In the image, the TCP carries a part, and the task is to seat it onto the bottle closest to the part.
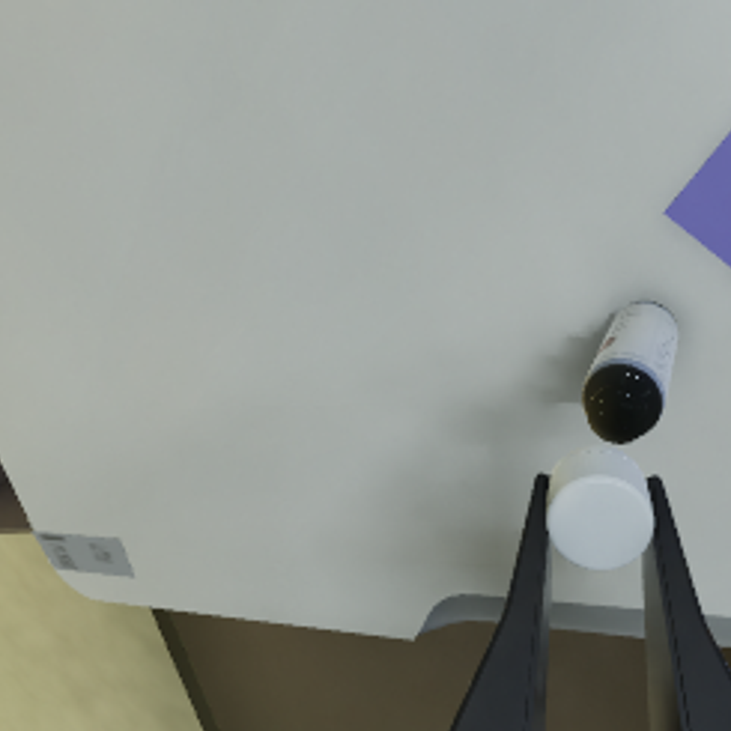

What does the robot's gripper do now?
Tilt the part's rear end 12° left and 9° away from the camera, pivoting on its leading end. Shift the part 1 mm left and 3 mm away from the camera. Then slide it straight on.
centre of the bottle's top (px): (615, 418)
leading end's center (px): (596, 488)
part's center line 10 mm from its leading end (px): (599, 515)
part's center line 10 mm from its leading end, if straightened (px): (587, 518)
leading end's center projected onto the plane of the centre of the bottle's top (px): (621, 411)
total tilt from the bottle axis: 15°
